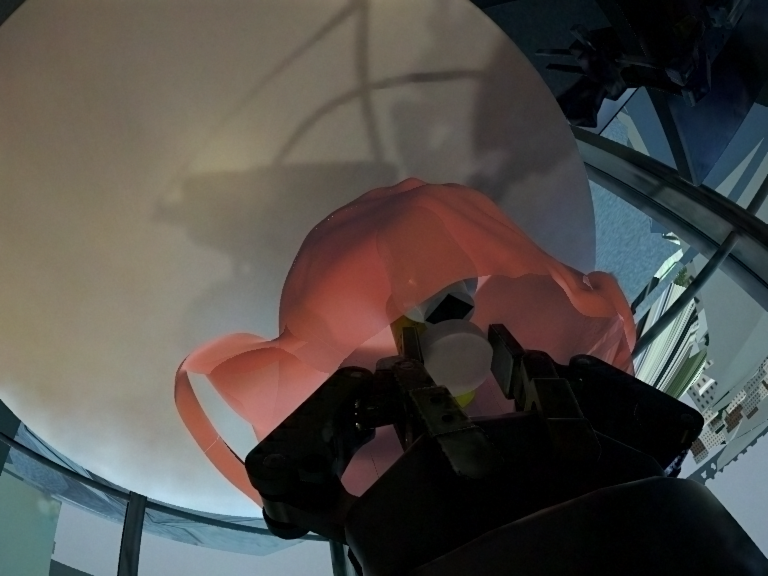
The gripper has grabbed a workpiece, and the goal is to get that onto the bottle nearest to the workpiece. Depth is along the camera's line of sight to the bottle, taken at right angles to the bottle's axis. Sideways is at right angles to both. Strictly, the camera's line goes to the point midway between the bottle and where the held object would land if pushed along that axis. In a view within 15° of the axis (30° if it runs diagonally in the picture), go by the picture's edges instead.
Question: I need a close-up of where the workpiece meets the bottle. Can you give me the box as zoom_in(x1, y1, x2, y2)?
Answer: zoom_in(390, 260, 530, 400)
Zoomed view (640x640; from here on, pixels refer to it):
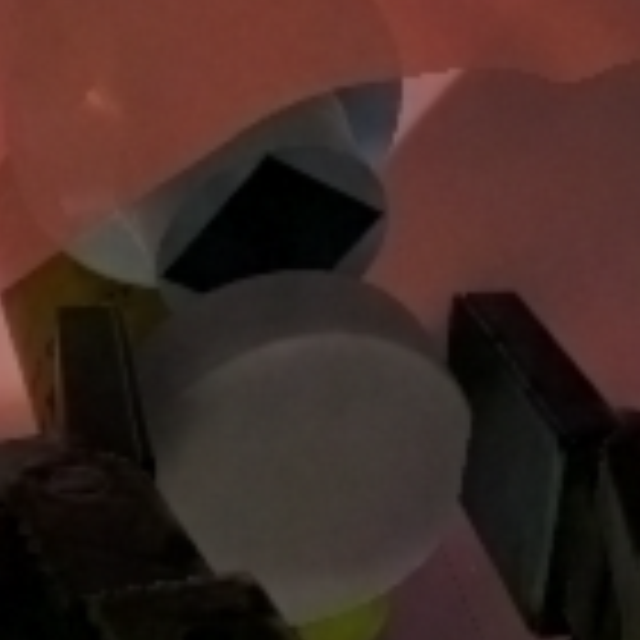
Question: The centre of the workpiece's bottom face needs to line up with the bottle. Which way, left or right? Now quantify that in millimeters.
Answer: right, 8.7 mm
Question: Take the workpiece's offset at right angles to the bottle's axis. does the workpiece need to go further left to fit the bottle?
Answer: no
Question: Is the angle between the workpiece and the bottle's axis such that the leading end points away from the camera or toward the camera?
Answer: away
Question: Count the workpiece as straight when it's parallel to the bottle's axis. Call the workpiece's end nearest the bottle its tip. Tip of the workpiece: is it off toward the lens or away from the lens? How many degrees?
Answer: Away from the lens, 14°
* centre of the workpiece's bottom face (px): (276, 424)
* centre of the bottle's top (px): (274, 245)
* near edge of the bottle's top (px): (236, 161)
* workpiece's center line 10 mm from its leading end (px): (298, 477)
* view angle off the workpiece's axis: 38°
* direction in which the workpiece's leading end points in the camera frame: [-0.07, -0.40, 0.91]
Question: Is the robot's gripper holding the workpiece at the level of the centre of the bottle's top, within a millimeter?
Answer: no
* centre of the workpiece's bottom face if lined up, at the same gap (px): (352, 402)
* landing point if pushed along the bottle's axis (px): (205, 264)
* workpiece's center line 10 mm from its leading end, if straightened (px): (305, 491)
